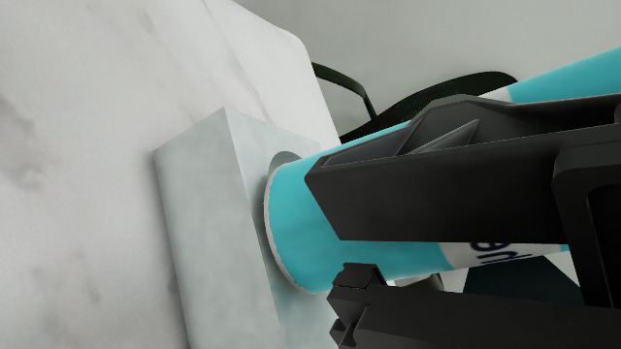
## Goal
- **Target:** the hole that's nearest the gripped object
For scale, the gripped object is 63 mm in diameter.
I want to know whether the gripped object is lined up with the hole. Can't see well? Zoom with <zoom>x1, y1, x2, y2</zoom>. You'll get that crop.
<zoom>160, 69, 440, 349</zoom>
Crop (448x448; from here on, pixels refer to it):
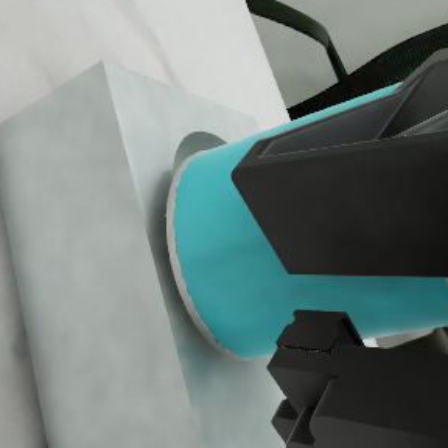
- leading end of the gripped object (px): [230, 252]
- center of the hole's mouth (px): [234, 219]
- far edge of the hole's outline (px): [271, 206]
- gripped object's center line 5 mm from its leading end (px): [244, 248]
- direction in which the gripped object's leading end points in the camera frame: [-0.85, 0.28, 0.45]
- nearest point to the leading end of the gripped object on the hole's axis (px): [244, 215]
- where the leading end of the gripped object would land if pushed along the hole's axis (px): [220, 256]
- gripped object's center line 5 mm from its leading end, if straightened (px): [244, 246]
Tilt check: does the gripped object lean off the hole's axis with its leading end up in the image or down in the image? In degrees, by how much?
up, 6 deg
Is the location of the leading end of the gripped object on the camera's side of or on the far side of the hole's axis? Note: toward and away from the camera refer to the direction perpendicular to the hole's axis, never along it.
camera's side
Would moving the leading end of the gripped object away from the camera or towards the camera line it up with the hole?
away
